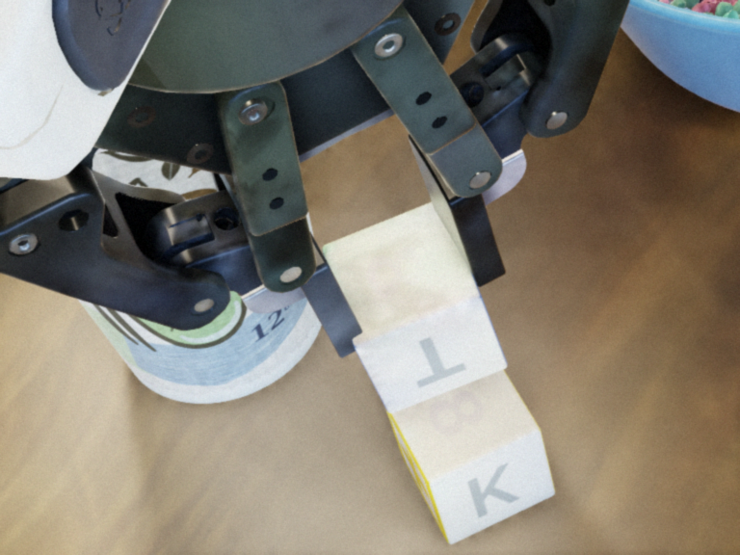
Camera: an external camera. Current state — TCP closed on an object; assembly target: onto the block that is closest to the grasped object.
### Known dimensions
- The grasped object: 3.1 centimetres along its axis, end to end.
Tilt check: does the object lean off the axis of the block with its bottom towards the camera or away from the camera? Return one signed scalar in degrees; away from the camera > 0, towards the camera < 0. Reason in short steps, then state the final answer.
If it were straight, the object would be seen about 39° from end-on
It's seen about 33° from end-on
Its tail end leans 39 - 33 = 6° towards the camera, so its bottom points away from the camera
=> 6

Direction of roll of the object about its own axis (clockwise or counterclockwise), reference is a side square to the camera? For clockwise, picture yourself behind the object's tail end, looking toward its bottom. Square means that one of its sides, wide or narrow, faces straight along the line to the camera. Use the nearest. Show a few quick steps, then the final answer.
Across its bottom, its midline runs from (372, 365) to (490, 318)
Square to the camera, that would run from (373, 368) to (489, 315)
So it's rolled about 4° clockwise
=> Clockwise

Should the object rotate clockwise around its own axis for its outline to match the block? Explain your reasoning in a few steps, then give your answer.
Across its bottom, its midline runs from (372, 365) to (490, 318)
Matched to the block, that would run from (374, 372) to (487, 312)
So it's rolled about 8° clockwise
=> No

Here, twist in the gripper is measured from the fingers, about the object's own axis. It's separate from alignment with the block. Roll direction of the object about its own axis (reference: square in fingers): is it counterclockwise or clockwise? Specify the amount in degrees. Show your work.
Across its bottom, its midline runs from (372, 365) to (490, 318)
Square in the fingers, that would run from (374, 372) to (487, 312)
So it's rolled about 8° clockwise
=> 8 deg clockwise

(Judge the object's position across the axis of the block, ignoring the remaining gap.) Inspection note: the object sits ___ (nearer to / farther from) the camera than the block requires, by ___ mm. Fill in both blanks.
Farther from, 10.7 mm
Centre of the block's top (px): (459, 411)
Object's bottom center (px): (431, 342)
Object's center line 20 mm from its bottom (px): (410, 297)
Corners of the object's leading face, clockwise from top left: (355, 316), (471, 270), (510, 368), (389, 416)
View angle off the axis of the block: 36 deg
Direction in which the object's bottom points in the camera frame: [0.26, 0.53, 0.81]
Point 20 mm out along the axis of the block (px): (444, 362)
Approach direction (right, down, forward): [0.21, 0.63, 0.75]
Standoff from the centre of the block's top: 15.0 mm
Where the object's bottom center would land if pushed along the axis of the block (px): (442, 379)
